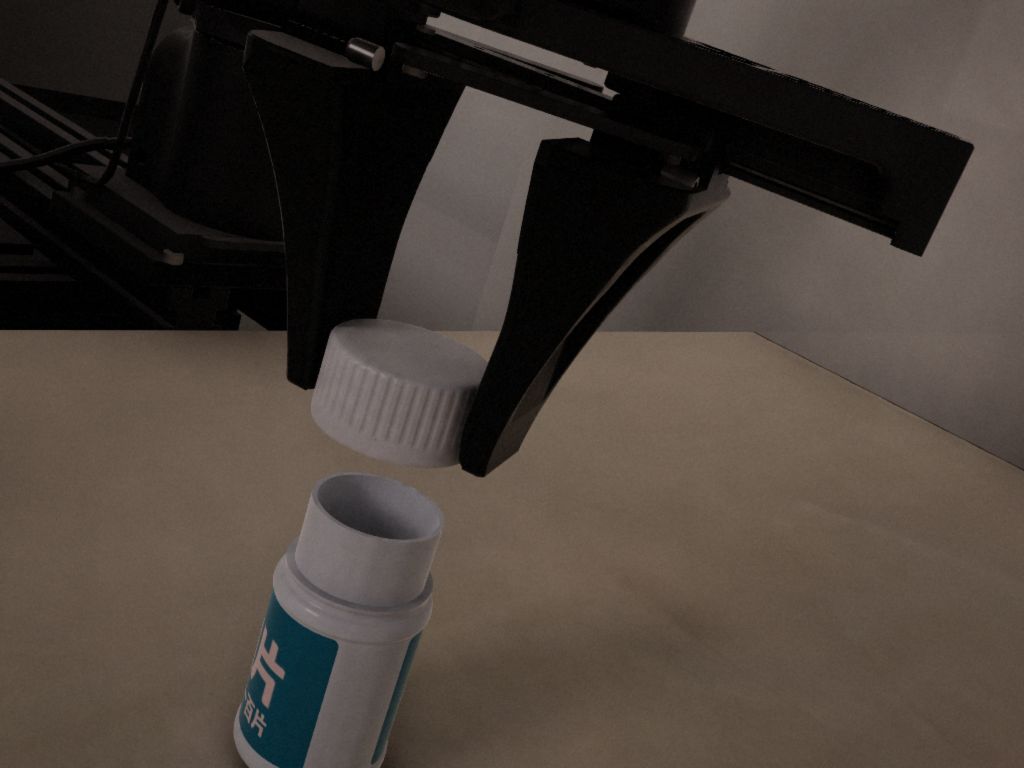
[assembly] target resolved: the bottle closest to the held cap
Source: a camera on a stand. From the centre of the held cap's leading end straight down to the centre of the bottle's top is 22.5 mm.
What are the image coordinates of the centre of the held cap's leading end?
(392,427)
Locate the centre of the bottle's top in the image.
(379,505)
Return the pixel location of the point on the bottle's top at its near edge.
(369,537)
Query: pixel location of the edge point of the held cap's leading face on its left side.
(311,404)
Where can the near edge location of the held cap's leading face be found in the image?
(382,461)
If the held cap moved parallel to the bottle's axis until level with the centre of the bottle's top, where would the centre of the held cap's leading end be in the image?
(366,518)
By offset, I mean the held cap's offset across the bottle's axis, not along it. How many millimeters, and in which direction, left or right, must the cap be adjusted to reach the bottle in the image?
2.0 mm, right
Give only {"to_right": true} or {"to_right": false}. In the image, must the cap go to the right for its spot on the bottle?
{"to_right": true}
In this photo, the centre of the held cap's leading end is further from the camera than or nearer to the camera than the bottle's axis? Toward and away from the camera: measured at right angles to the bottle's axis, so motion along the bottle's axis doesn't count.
nearer
